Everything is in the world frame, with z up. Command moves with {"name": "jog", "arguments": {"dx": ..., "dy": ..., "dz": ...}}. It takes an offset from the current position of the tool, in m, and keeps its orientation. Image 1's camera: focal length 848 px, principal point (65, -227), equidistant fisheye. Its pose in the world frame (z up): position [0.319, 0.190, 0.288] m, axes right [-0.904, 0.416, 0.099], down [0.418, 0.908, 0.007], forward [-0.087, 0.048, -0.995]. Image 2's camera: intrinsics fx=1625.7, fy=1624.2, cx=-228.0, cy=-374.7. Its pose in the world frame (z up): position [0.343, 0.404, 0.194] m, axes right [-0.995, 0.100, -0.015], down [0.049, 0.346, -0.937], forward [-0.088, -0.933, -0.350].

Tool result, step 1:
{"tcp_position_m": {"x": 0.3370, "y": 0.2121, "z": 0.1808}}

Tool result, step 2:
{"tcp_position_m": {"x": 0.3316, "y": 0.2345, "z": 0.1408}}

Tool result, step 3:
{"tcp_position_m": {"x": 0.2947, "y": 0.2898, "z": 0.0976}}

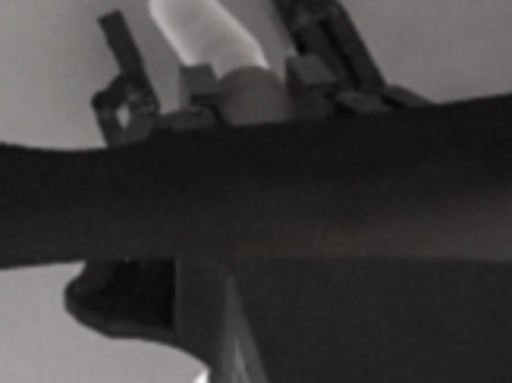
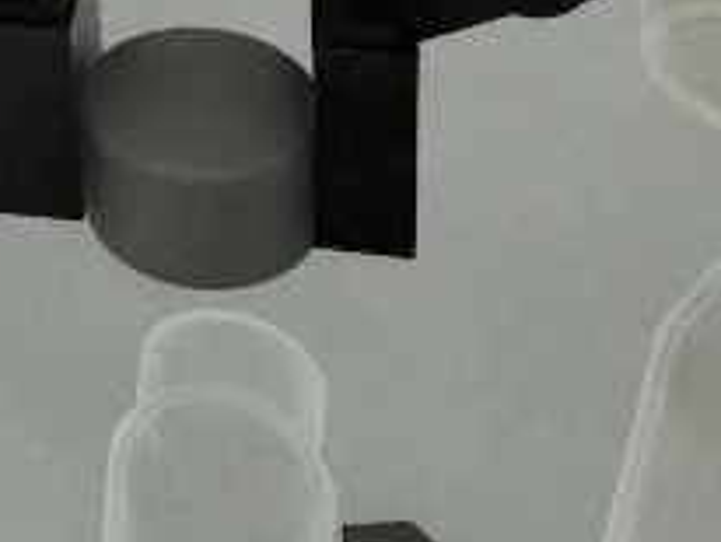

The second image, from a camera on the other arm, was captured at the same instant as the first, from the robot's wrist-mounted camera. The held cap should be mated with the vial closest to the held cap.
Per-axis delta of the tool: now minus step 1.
{"x": -0.0423, "y": 0.0777, "z": -0.0832}

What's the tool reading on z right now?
0.0976 m

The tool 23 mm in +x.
{"name": "jog", "arguments": {"dx": 0.0230, "dy": 0.0000, "dz": 0.0000}}
